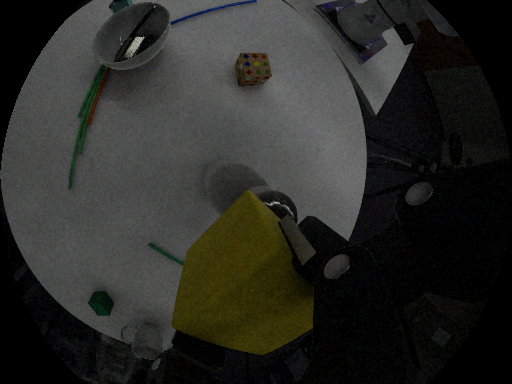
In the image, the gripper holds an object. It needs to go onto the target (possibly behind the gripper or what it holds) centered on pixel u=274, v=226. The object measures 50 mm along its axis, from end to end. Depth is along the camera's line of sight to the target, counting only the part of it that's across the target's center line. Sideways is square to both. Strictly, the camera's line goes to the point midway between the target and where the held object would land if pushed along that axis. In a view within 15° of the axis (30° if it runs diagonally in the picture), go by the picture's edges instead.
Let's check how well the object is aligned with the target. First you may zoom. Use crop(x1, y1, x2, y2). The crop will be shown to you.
crop(160, 130, 400, 370)
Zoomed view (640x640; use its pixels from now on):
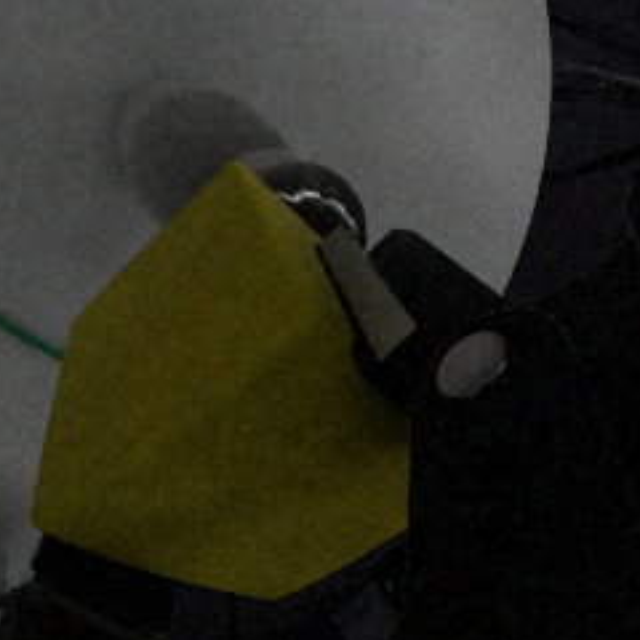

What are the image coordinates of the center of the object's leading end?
x=233, y=313

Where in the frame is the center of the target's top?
x=305, y=256

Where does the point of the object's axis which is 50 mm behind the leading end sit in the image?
x=288, y=516

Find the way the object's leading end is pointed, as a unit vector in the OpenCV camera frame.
[-0.18, -0.29, 0.94]

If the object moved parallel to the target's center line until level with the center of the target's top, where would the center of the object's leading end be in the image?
x=220, y=292

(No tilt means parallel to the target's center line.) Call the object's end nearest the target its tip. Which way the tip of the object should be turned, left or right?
It should be turned to the left.

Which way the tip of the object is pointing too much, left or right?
It points too much to the right.

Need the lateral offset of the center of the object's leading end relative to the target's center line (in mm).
22.0 mm
